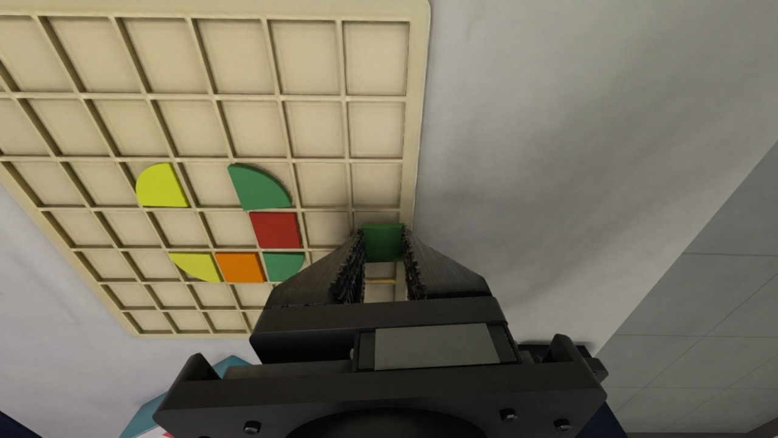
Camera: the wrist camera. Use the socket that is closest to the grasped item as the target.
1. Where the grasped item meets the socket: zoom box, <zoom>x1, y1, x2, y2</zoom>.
<zoom>320, 200, 450, 330</zoom>
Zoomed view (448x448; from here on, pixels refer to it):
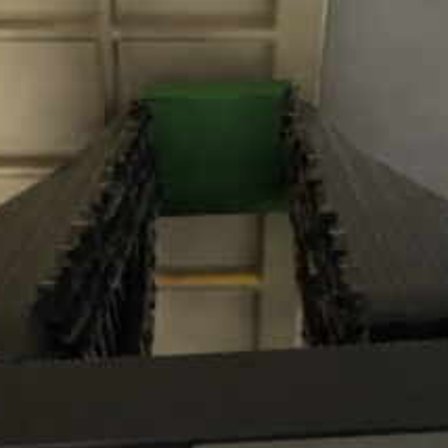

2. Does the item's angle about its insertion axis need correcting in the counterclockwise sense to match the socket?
No.

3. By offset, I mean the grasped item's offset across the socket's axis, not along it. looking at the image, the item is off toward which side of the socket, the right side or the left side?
the right side

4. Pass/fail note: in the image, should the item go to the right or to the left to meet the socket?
To the left

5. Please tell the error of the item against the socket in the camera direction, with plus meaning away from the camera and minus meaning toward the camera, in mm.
+5 mm

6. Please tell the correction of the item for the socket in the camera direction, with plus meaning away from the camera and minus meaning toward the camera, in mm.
-5 mm

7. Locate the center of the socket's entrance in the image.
(195, 108)

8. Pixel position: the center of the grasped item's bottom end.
(220, 142)

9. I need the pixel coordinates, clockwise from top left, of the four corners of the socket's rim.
(112, 40), (276, 42), (269, 169), (121, 168)

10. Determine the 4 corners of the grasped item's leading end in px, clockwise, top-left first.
(141, 83), (294, 78), (292, 196), (152, 201)

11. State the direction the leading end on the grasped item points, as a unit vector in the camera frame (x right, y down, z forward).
[-0.02, -0.53, 0.85]

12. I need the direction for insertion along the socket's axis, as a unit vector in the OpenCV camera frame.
[-0.01, -0.54, 0.84]

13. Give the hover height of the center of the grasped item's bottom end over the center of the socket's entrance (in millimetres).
3 mm

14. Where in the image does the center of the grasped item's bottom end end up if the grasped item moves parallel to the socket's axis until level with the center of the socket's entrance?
(220, 130)
